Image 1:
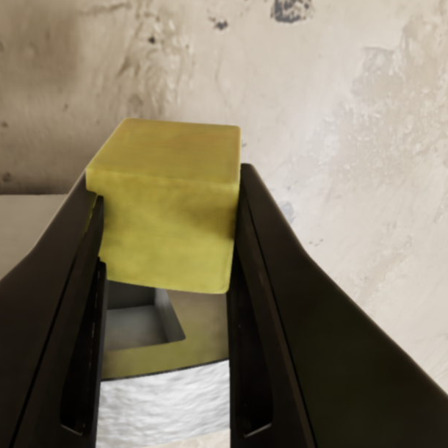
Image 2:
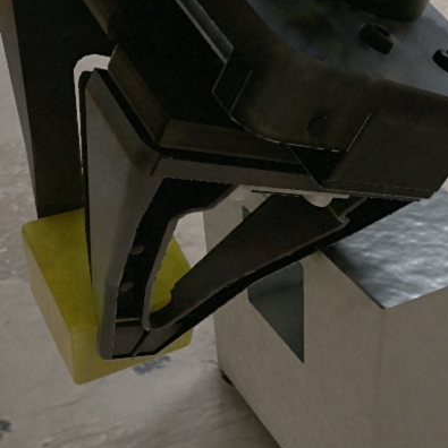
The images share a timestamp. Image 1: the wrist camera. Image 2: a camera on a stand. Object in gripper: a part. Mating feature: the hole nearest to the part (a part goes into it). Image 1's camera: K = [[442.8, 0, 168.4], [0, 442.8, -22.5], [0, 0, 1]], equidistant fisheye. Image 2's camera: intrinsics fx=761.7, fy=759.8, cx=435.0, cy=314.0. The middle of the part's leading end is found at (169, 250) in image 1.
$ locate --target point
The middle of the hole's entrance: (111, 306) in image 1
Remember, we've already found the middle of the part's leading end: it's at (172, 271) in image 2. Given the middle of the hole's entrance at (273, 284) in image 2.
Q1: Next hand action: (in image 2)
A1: Roll the part 25 degrees counterclockwise, as seen from its rear end. Shift the part 10.7 mm down in the image and 10.0 mm towards the camera. Then push it straight in.
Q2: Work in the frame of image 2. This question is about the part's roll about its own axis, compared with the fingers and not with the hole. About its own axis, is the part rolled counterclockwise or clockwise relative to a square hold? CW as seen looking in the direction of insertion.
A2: clockwise
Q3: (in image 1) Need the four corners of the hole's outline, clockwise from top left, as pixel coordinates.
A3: (48, 273), (155, 265), (187, 339), (55, 354)
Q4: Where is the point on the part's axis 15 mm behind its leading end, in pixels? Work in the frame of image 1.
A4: (171, 201)
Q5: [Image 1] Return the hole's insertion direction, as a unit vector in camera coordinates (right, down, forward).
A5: [-0.03, 1.00, 0.06]
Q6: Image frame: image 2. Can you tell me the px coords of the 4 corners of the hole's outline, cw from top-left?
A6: (241, 203), (303, 265), (304, 365), (247, 299)
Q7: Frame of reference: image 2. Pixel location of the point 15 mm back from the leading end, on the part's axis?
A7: (112, 289)
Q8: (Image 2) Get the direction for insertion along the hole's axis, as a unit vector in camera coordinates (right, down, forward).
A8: [0.79, -0.31, 0.53]
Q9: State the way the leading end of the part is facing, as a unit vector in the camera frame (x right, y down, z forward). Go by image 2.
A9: [0.78, -0.33, 0.53]
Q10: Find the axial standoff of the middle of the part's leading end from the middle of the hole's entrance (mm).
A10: 20.5
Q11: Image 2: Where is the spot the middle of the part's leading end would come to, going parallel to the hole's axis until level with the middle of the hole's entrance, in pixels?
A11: (246, 249)
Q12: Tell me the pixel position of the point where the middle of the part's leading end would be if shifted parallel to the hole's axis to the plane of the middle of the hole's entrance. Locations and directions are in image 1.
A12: (167, 305)
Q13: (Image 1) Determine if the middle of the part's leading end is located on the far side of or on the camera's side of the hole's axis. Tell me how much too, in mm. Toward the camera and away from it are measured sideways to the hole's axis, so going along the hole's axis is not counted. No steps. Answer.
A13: 0.8 mm to the far side
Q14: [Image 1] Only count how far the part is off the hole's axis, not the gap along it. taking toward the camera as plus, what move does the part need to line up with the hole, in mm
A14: +0.8 mm
